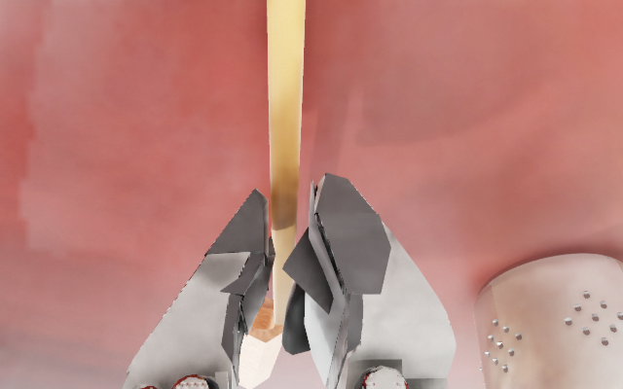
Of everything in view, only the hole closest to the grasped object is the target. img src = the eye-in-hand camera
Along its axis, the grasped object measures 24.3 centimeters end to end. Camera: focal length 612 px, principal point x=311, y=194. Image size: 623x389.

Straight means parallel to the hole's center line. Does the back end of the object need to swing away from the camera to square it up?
Yes
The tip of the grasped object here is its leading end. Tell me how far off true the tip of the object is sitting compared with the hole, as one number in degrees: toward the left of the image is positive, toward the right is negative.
-7°
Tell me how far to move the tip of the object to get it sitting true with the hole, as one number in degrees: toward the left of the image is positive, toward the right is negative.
7°
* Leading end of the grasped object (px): x=283, y=317
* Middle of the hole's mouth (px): x=263, y=318
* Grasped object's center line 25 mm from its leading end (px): x=283, y=291
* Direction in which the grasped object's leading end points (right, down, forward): [-0.04, 0.51, 0.86]
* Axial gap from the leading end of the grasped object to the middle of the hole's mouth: 3.0 mm
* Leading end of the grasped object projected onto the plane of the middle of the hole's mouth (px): x=281, y=320
